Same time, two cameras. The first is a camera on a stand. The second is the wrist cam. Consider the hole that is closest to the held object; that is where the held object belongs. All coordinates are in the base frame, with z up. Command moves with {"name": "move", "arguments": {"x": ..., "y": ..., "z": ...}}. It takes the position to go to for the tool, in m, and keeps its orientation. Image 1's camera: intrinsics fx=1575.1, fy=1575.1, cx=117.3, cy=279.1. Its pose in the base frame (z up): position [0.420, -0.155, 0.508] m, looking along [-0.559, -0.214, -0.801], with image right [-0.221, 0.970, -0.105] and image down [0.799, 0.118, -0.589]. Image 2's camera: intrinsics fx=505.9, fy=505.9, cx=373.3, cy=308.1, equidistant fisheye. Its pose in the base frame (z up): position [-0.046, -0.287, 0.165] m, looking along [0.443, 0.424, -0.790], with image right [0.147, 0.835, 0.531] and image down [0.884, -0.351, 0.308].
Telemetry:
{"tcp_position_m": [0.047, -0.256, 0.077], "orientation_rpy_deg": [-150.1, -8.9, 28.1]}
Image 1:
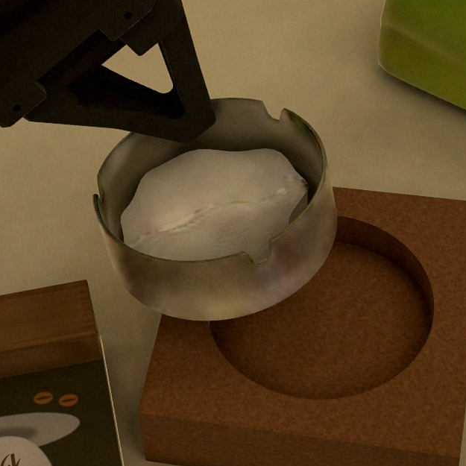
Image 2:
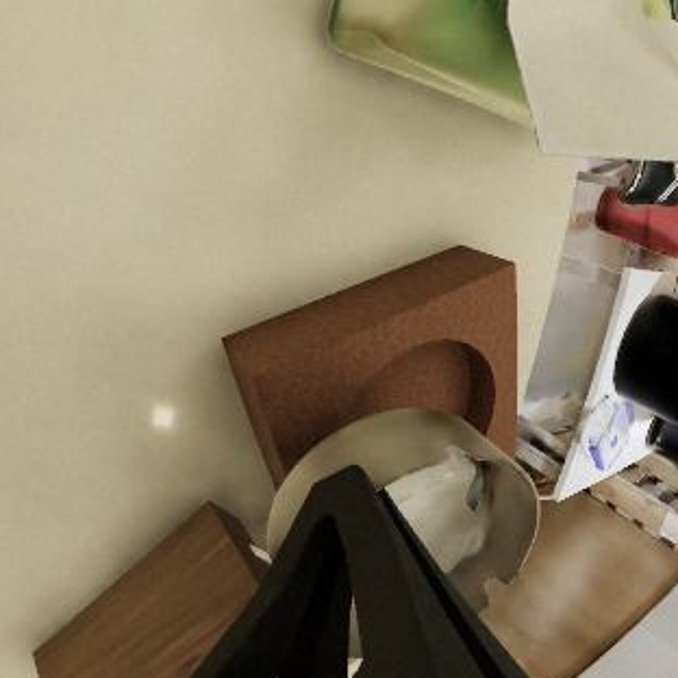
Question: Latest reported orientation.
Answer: [-150.1, -8.9, 28.1]
